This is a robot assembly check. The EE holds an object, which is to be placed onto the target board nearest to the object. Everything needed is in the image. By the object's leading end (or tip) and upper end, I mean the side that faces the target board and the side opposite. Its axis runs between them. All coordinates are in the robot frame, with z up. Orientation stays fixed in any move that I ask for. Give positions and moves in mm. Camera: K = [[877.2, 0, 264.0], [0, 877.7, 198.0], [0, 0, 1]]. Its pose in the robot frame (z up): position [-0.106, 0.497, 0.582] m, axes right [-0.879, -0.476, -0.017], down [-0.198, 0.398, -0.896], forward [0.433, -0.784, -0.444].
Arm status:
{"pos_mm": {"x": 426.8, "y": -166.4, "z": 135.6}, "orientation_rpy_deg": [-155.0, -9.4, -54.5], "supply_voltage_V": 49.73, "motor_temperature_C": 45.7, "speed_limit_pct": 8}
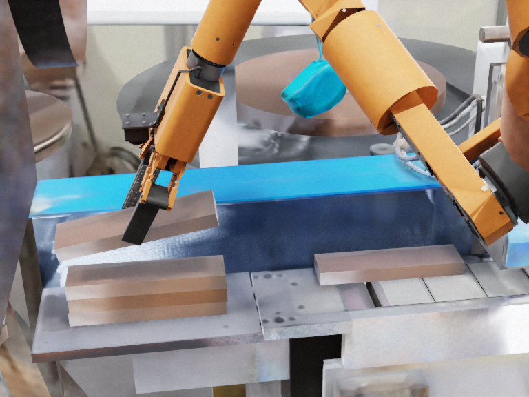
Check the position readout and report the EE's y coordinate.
-166.4
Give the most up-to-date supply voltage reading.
49.73 V
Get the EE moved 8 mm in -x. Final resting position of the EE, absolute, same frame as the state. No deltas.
{"x": 418.8, "y": -166.4, "z": 135.6}
